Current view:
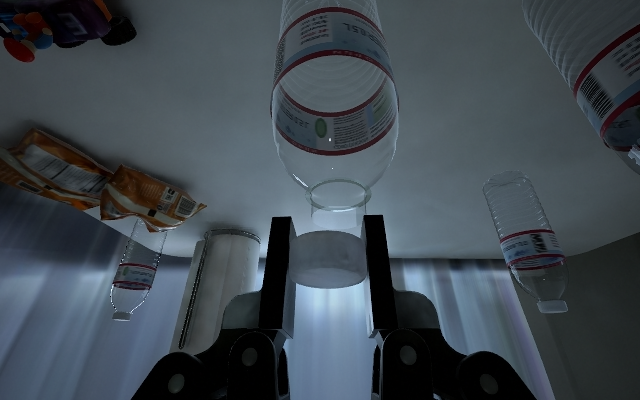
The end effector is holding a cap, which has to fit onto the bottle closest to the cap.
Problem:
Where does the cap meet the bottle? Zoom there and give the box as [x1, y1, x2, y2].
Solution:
[230, 130, 390, 290]
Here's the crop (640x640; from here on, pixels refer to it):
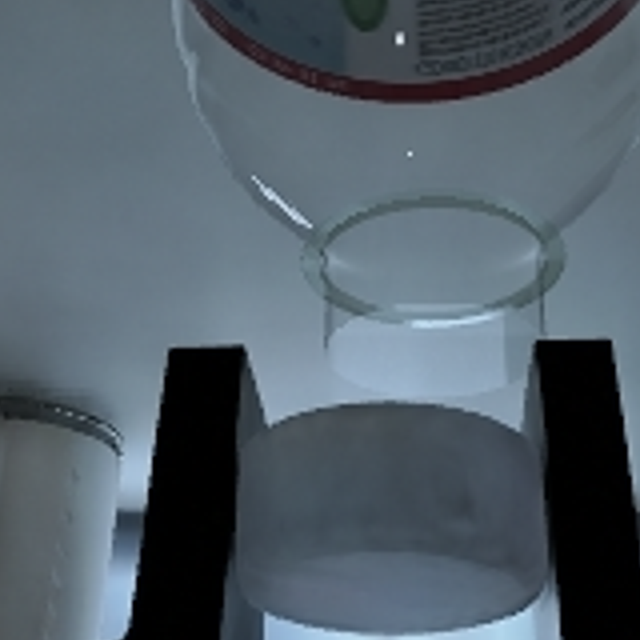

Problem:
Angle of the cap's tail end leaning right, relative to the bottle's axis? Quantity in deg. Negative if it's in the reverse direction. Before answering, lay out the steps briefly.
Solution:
Leading end at (389, 469)
10 mm back along its center line: (389, 577)
If it were straight, that would be at (389, 579)
The difference has a component of 0.2 px left
At about 11.51 px/mm, that's 0.2 / 11.51 = 0.0 mm
Its tail end leans asin(0.0 / 10) = 0° that way
=> 0

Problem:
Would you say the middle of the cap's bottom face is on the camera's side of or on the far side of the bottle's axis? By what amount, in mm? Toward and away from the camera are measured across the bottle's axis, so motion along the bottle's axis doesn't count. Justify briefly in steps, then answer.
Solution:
Leading end at (389, 469), bottle at (434, 354)
Gap along the axis ≈ 13.8 mm
Pushed straight on, it lands at (388, 335)
Its miss has a component of 19.6 px towards the camera
Scale that way ≈ 4.39 px/mm
Offset = 19.6 / 4.39 = 4.5 mm
=> 4.5 mm to the camera's side

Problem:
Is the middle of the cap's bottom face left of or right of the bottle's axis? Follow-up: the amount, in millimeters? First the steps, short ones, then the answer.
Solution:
Leading end at (389, 469), bottle at (434, 354)
Gap along the axis ≈ 13.8 mm
Pushed straight on, it lands at (388, 335)
Its miss has a component of 45.6 px left
Scale that way ≈ 10.04 px/mm
Offset = 45.6 / 10.04 = 4.5 mm
=> 4.5 mm left

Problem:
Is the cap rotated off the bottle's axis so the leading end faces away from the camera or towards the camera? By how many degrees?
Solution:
4° away

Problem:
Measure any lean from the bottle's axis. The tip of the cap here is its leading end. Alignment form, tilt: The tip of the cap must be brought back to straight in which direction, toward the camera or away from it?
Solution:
The tip must be brought back 4° toward the camera.

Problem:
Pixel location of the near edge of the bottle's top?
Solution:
(436, 301)

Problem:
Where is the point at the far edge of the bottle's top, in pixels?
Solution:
(433, 398)

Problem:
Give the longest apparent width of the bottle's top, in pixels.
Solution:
222

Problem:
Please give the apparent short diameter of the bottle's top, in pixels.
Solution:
95

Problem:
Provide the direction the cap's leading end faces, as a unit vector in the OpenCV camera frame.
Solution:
[0.02, -0.83, 0.55]

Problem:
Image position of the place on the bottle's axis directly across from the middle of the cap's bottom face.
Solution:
(438, 485)
